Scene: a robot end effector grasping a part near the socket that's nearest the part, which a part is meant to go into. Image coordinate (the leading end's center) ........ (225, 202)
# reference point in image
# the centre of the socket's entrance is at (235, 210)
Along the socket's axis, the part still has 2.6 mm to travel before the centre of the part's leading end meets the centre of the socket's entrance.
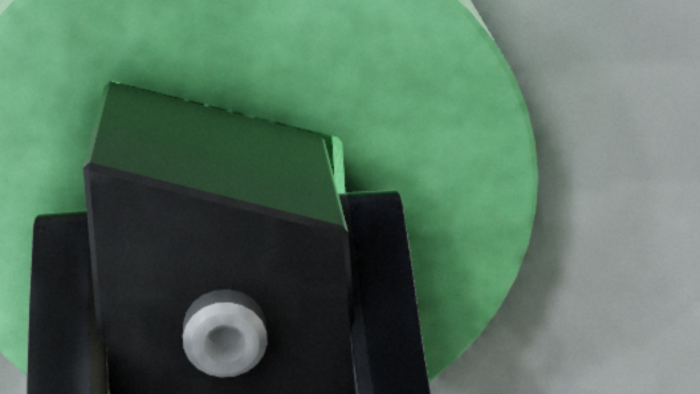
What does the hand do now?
Tilt the part's back end 6° further from the camera, pivoting on its leading end. Shift the part 1.1 mm to the right and 2.6 mm further from the camera. Then push it straight in.
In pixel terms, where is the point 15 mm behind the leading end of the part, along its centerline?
(227, 262)
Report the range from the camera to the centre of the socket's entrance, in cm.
14.1 cm
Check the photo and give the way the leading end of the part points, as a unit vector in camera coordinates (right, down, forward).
[-0.01, -0.30, 0.95]
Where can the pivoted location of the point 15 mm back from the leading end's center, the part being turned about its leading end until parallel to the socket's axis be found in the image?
(227, 275)
